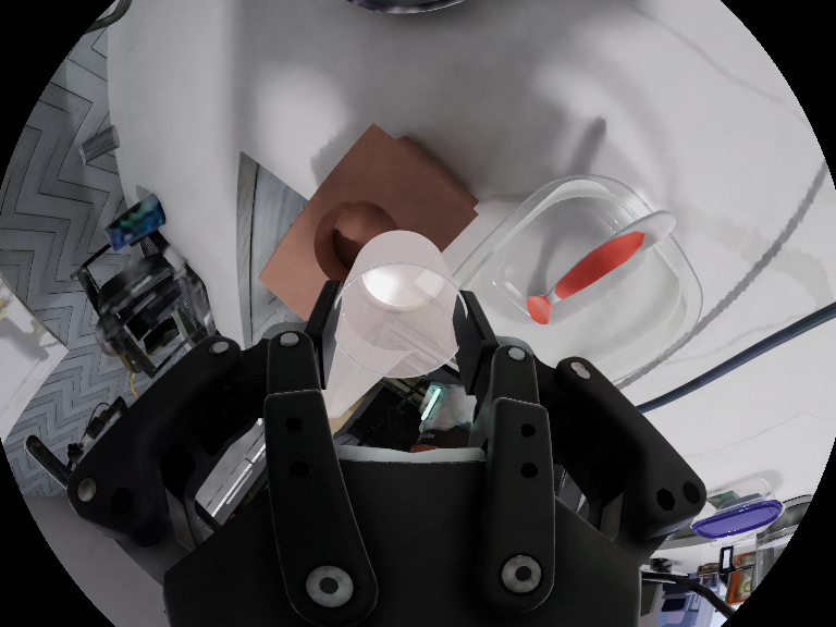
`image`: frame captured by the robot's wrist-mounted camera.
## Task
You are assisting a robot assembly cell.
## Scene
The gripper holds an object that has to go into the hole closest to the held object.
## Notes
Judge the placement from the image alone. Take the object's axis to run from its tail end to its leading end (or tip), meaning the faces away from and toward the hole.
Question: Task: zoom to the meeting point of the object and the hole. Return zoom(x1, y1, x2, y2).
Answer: zoom(190, 110, 520, 440)
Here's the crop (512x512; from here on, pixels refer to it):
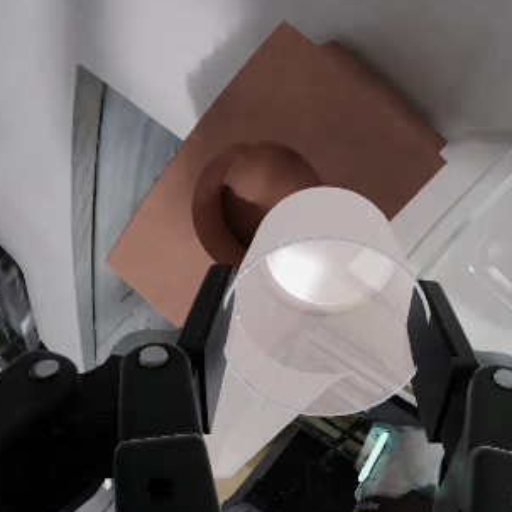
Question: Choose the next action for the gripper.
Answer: Swing the object's tail end 7 degrees to the left and 11 degrees toward the top of the picture, pivoting on its leading end. Move the object 23 mm to the left and 12 mm toward the top of the picture. Then push it straight in.
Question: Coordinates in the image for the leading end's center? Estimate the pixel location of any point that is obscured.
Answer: [325, 252]
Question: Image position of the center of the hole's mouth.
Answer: [256, 211]
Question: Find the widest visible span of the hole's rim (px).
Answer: 140
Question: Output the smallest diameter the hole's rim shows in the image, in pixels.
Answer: 135
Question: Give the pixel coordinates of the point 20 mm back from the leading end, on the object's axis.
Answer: [325, 281]
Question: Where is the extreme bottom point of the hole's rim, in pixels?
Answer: [260, 279]
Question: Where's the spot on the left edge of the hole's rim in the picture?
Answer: [191, 213]
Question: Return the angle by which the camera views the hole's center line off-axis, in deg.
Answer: 18
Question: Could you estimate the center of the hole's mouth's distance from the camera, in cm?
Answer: 15.5 cm
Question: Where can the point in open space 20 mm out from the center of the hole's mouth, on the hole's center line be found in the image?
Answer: [238, 220]
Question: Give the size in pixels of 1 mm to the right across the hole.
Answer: 2.9
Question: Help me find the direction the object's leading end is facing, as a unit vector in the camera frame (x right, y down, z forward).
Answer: [-0.05, -0.52, 0.85]
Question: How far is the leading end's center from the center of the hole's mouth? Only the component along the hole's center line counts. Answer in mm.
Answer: 6 mm
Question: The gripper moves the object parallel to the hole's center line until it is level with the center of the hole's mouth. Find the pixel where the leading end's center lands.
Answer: [327, 248]
